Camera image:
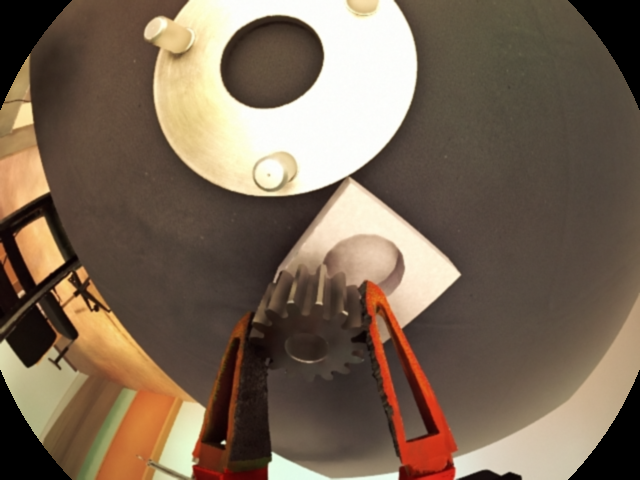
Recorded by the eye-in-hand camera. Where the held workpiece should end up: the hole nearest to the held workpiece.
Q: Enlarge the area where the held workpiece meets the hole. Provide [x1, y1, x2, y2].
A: [130, 150, 450, 470]
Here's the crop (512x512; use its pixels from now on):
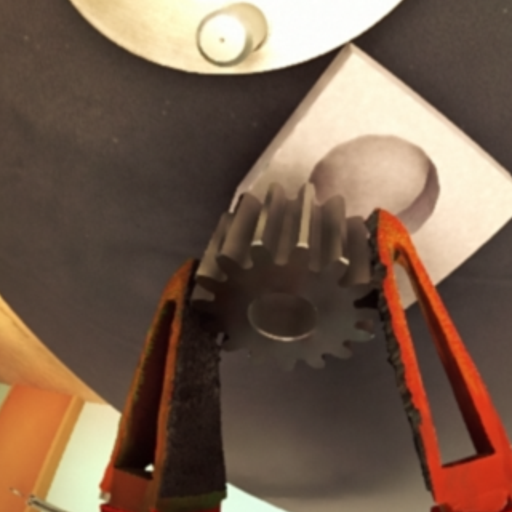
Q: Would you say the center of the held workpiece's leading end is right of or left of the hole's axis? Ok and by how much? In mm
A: 24 mm left
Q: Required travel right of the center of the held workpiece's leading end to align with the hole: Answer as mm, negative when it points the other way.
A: 24
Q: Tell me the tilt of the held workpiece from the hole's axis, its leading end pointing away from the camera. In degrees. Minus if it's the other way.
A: 4
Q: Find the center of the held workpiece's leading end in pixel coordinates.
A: (293, 249)
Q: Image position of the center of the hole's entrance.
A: (373, 196)
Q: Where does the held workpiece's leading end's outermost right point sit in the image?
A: (371, 246)
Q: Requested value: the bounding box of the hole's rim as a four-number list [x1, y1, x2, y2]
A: [306, 134, 440, 248]
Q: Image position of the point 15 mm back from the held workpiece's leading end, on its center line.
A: (287, 286)
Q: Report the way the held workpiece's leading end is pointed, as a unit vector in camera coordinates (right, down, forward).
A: [0.06, -0.37, 0.93]
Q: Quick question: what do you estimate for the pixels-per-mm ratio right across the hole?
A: 3.1
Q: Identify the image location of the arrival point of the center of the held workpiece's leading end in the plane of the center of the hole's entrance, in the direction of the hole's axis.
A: (297, 204)
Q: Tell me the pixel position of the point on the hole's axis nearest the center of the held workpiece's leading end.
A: (382, 241)
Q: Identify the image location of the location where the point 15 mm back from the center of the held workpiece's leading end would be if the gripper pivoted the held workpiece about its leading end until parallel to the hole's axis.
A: (288, 289)
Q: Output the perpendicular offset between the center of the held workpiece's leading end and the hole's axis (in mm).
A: 24
